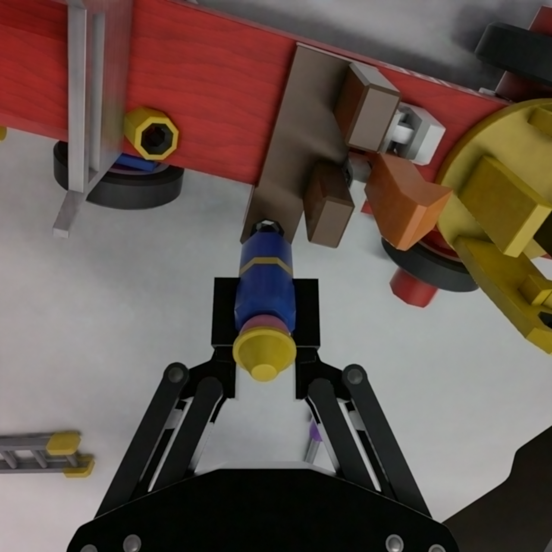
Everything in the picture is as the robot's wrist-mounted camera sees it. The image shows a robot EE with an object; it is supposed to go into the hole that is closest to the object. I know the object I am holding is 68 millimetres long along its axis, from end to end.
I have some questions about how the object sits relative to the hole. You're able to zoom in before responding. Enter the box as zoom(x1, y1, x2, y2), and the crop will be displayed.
zoom(210, 180, 310, 280)
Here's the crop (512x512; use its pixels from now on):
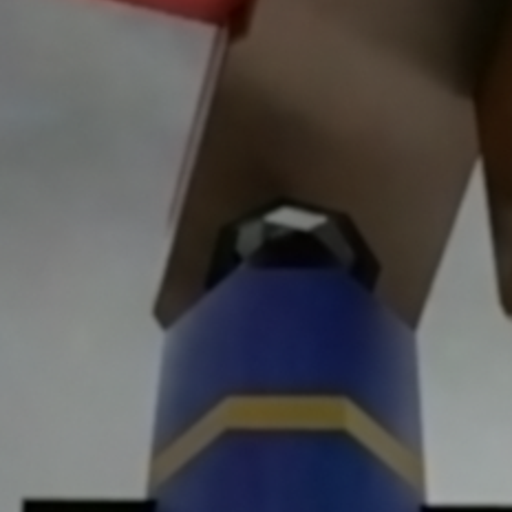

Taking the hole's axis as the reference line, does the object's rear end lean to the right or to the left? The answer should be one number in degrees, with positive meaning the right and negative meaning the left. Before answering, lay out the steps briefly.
Leading end at [293, 253]
20 mm back along its center line: [289, 410]
If it were straight, that would be at [288, 410]
The difference has a component of 1.1 px to the right
At about 15.96 px/mm, that's 1.1 / 15.96 = 0.1 mm
Its rear end leans asin(0.1 / 20) = 0° that way
=> 0

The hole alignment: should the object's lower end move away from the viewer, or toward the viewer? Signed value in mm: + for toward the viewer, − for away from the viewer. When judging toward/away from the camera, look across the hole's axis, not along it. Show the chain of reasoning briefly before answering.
Leading end at [293, 253], hole at [292, 276]
Gap along the axis ≈ 2.4 mm
Pushed straight in, it lands at [294, 237]
Its miss has a component of 39.7 px toward the viewer
Scale that way ≈ 12.29 px/mm
Offset = 39.7 / 12.29 = 3.2 mm
=> -3.2

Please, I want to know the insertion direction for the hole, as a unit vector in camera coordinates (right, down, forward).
[0.00, -0.58, 0.82]
